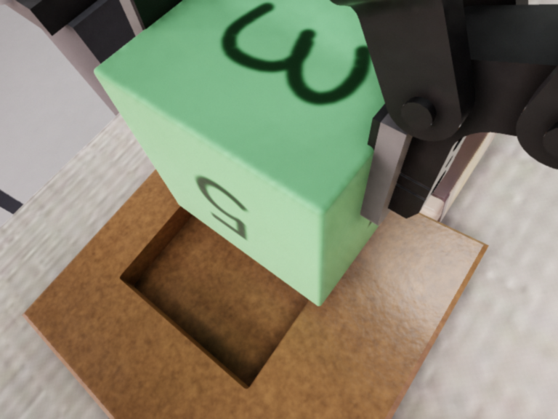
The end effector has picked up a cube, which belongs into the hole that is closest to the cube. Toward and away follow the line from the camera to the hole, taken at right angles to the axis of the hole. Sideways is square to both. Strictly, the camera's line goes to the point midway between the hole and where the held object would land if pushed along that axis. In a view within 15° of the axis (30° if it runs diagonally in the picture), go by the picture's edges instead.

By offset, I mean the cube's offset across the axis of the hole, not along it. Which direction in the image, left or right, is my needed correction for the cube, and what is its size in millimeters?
Left, 33.2 mm
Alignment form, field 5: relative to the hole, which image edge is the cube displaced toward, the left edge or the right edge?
Right edge
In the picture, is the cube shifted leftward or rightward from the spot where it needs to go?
It's shifted rightward.
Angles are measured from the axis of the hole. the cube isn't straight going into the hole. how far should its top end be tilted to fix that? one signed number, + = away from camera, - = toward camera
+4°
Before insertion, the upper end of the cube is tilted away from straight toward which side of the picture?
Right
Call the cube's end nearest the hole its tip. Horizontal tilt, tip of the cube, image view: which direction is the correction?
Right
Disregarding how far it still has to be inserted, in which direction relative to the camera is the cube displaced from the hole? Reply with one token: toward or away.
away
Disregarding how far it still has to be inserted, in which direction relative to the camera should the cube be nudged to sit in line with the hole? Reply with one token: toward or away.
toward
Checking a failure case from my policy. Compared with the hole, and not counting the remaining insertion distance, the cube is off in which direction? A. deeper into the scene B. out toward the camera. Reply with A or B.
A
